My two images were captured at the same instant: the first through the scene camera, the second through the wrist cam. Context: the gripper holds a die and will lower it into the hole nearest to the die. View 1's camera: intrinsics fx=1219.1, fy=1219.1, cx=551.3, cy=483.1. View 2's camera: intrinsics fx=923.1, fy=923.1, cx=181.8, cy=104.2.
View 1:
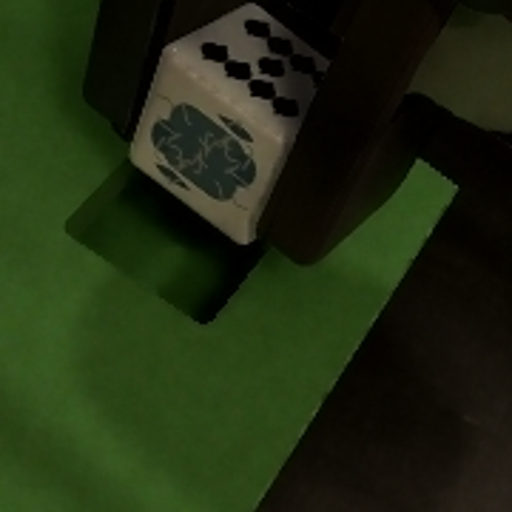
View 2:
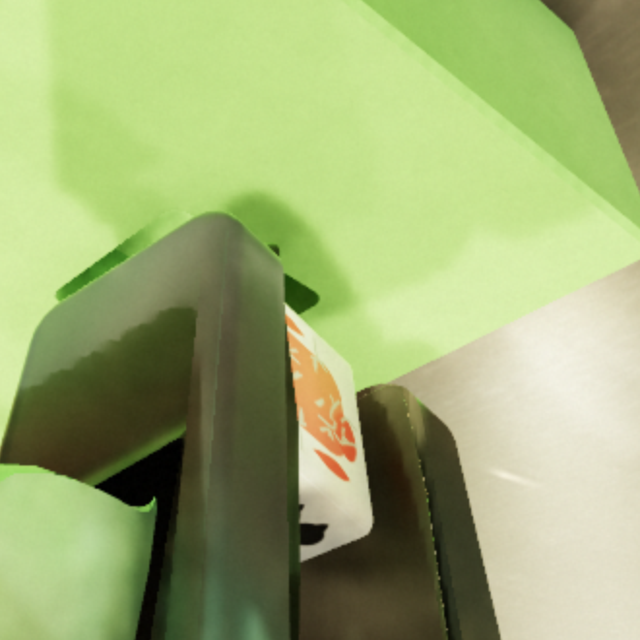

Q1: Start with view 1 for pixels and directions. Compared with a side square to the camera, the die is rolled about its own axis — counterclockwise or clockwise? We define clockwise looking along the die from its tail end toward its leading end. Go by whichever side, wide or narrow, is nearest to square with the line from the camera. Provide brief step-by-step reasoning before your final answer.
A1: Across its leading end, its midline runs from (167, 132) to (283, 222)
Square to the camera, that would run from (155, 146) to (293, 208)
So it's rolled about 21° clockwise
=> clockwise
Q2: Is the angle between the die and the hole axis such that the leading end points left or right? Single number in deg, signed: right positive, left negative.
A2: 4
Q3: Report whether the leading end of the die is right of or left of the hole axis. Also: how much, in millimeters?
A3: right, 2.1 mm
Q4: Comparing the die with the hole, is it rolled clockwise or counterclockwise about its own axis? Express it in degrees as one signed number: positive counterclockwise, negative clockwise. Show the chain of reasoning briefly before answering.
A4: Across its leading end, its midline runs from (167, 132) to (283, 222)
Matched to the hole, that would run from (161, 137) to (288, 217)
So it's rolled about 9° clockwise
=> -9
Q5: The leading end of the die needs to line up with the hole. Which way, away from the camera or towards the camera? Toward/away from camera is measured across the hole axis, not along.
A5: towards
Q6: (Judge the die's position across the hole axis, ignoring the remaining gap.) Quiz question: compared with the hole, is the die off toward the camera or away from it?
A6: Away from it
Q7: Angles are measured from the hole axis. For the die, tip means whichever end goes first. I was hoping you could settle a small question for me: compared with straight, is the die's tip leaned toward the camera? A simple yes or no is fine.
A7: Yes
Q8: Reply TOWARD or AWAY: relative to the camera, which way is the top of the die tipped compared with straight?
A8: AWAY
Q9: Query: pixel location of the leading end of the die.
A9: (225, 177)
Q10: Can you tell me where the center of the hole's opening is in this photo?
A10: (177, 228)
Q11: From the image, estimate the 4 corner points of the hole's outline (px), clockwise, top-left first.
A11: (148, 132), (283, 229), (207, 329), (58, 228)
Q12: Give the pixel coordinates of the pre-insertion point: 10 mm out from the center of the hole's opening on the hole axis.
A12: (202, 177)
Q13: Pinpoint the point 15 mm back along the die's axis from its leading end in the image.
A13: (266, 74)
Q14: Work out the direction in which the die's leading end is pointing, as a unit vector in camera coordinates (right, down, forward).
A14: [-0.47, 0.54, 0.70]
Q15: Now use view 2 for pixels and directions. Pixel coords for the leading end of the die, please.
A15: (226, 350)
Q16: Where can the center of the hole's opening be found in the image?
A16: (185, 297)
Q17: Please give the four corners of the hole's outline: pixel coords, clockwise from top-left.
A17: (48, 296), (173, 203), (326, 298), (195, 374)
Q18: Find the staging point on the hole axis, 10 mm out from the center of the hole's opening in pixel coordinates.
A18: (178, 393)
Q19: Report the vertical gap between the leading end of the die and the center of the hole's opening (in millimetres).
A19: 7.0 mm
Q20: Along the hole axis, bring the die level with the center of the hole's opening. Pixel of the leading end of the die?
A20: (228, 284)
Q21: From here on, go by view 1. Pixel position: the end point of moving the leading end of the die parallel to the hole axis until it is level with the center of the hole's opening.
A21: (207, 213)
